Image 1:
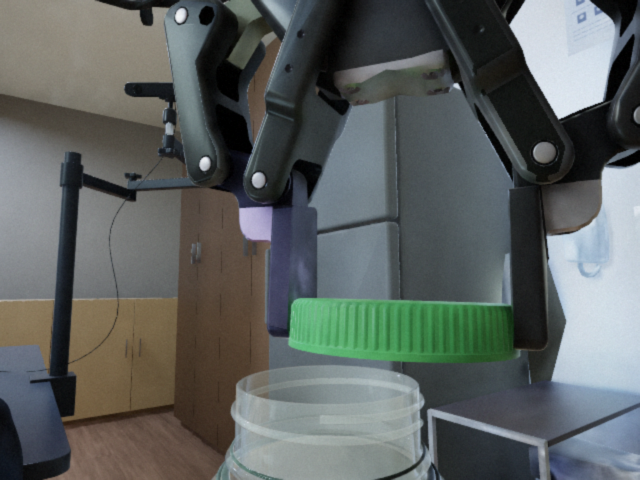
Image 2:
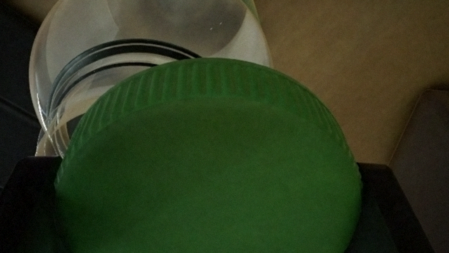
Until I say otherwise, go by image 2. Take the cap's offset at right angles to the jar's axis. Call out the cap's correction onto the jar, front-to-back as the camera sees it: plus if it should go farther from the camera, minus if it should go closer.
+10.1 mm
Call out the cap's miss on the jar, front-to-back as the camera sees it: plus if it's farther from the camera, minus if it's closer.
-10.1 mm
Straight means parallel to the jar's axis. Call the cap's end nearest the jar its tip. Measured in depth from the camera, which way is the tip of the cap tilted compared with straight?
Away from the camera
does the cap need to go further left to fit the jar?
yes
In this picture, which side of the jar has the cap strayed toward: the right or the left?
It has strayed toward the right.
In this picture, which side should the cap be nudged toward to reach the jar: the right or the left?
It should be nudged toward the left.
